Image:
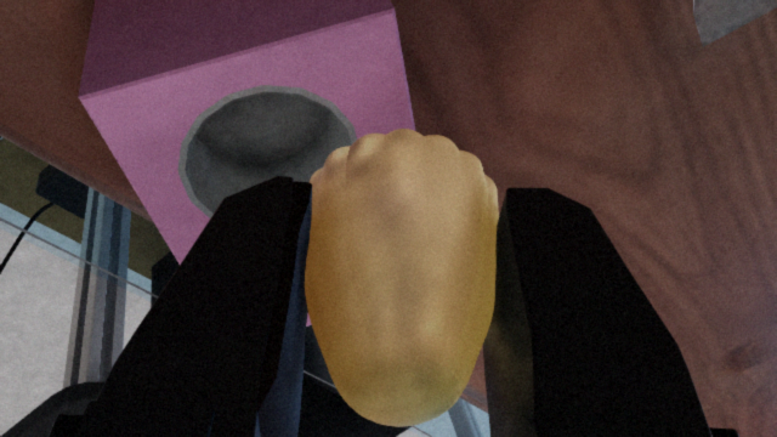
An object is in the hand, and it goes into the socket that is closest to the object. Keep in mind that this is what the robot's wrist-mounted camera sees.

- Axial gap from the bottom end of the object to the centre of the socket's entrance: 27 mm
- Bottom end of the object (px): (399, 209)
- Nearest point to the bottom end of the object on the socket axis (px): (290, 266)
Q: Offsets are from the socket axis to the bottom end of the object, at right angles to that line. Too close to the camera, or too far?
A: Too close.
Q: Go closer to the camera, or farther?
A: Farther.
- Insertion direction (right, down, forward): [-0.24, -0.66, 0.71]
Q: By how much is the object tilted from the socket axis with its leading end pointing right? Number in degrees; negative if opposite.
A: +14
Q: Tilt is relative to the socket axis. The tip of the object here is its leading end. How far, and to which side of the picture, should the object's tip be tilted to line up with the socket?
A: 14° to the left
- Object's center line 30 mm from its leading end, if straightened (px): (459, 362)
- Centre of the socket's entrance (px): (271, 165)
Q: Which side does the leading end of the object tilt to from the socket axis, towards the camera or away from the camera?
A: Away
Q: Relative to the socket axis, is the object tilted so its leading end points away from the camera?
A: Yes
